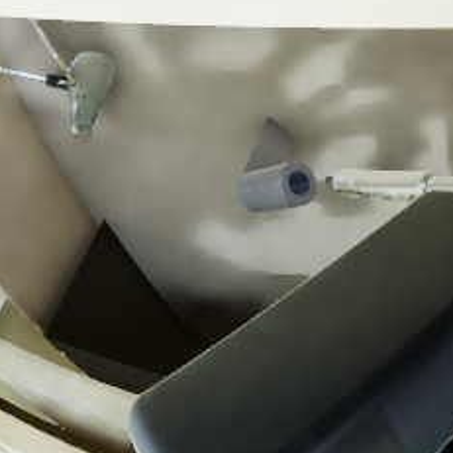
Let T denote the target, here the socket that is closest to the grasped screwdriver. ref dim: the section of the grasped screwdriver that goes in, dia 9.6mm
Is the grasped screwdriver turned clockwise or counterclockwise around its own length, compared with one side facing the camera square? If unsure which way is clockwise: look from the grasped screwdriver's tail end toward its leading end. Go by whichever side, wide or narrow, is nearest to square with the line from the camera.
Counterclockwise
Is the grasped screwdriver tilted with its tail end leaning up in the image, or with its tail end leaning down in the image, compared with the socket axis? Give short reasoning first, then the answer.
Leading end at [325, 181]
50 mm back along its center line: [411, 186]
If it were straight, that would be at [425, 159]
The difference has a component of 23.3 px down in the image
At about 3.27 px/mm, that's 23.3 / 3.27 = 7.1 mm
Its tail end leans asin(7.1 / 50) = 8° that way, so its leading end points up in the image
Answer: Down
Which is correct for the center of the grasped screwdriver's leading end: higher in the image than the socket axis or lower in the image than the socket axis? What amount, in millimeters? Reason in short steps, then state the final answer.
Leading end at [325, 181], socket at [299, 183]
Gap along the axis ≈ 17.4 mm
Pushed straight in, it lands at [297, 186]
Its miss has a component of 2.7 px down in the image
Scale that way ≈ 2.62 px/mm
Offset = 2.7 / 2.62 = 1.0 mm
Answer: 1.0 mm lower
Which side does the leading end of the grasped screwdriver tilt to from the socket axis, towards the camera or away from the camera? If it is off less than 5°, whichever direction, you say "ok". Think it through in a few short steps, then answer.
Leading end at [325, 181]
50 mm back along its center line: [411, 186]
If it were straight, that would be at [425, 159]
The difference has a component of 18.1 px towards the camera
At about 2.17 px/mm, that's 18.1 / 2.17 = 8.3 mm
Its tail end leans asin(8.3 / 50) = 10° that way, so its leading end points away from the camera
Answer: Away
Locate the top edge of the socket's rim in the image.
[296, 170]
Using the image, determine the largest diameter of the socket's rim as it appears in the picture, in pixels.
27
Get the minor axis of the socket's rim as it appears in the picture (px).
20
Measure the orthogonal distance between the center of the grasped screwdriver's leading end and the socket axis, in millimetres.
1.5
